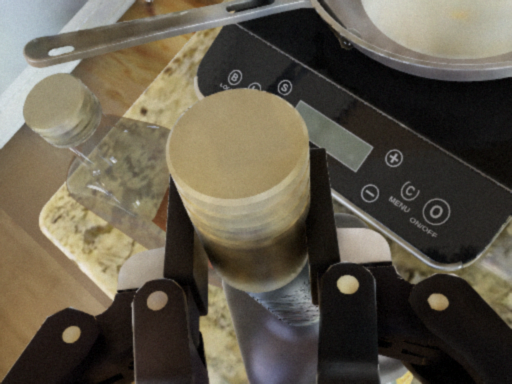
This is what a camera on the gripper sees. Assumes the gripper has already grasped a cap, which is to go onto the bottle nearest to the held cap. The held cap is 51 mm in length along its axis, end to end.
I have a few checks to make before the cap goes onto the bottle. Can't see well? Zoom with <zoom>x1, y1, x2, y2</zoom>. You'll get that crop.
<zoom>80, 104, 360, 384</zoom>
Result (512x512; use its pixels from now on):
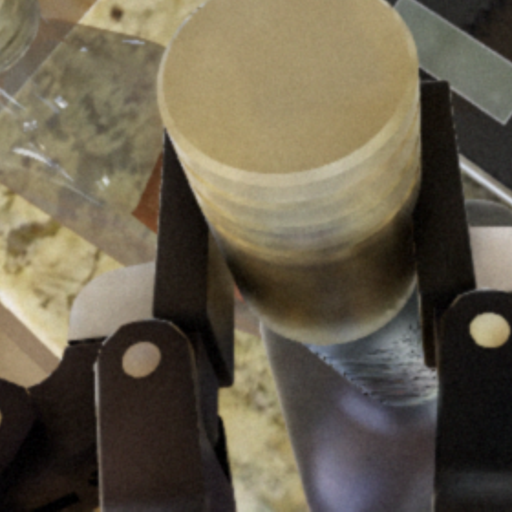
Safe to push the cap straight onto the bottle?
No. Swing the cap's top 9° left and 8° down in the image, pivoting on its lower end. Move the cap 0.7 mm left and 2.1 mm up in the image. Then push it straight on.
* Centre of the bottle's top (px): [347, 273]
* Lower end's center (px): [327, 256]
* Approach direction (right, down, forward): [0.25, 0.38, 0.89]
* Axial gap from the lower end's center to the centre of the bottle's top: 16.9 mm
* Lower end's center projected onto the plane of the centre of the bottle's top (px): [350, 284]
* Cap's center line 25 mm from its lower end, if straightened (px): [282, 203]
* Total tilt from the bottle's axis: 12°
